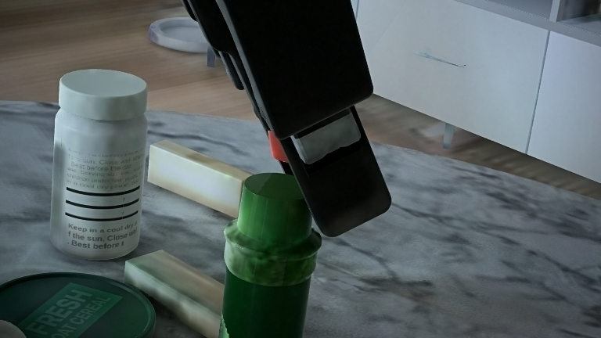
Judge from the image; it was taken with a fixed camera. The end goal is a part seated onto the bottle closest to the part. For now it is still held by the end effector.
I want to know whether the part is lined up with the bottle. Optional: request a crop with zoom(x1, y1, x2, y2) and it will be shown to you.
zoom(180, 90, 380, 290)
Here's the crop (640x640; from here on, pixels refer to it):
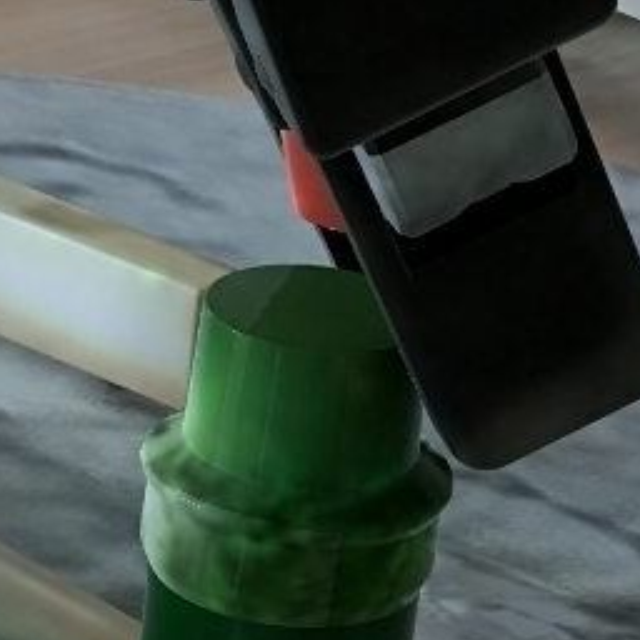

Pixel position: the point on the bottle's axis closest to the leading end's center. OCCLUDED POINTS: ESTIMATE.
[332, 188]

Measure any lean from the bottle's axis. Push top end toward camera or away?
away

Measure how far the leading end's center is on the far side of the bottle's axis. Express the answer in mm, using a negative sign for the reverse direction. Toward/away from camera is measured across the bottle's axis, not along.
3.9

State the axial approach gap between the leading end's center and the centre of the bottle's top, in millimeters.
11.2

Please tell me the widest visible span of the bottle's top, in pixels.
230

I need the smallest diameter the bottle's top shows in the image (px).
86

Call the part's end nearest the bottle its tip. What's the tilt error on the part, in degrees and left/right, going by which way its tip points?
15° right

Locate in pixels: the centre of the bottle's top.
[318, 306]

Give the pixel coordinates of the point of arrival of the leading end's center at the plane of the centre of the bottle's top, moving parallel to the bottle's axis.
[408, 300]

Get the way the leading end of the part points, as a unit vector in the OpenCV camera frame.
[0.14, 0.91, 0.39]

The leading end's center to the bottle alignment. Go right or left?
Left

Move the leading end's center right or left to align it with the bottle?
Left

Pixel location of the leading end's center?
[422, 184]
